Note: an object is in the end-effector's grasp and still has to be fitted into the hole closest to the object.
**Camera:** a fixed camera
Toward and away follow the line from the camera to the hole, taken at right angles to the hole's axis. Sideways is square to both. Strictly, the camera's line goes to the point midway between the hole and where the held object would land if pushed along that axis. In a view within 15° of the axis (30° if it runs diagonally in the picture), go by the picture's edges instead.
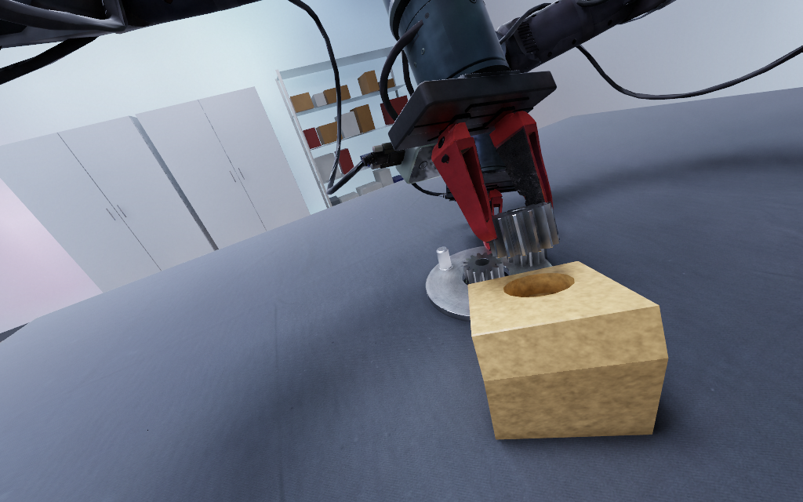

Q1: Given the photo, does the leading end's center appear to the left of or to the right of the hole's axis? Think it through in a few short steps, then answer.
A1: Leading end at (524, 247), hole at (537, 284)
Gap along the axis ≈ 26.0 mm
Pushed straight in, it lands at (533, 284)
Its miss has a component of 4.0 px left
Scale that way ≈ 1.62 px/mm
Offset = 4.0 / 1.62 = 2.5 mm
So: left
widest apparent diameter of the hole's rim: 72 px
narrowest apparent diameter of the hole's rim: 22 px
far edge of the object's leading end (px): (523, 241)
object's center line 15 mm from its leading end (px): (519, 226)
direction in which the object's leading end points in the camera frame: [0.29, 0.95, 0.12]
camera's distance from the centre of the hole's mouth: 20.9 cm
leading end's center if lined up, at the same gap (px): (528, 247)
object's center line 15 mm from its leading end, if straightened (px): (519, 226)
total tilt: 1°
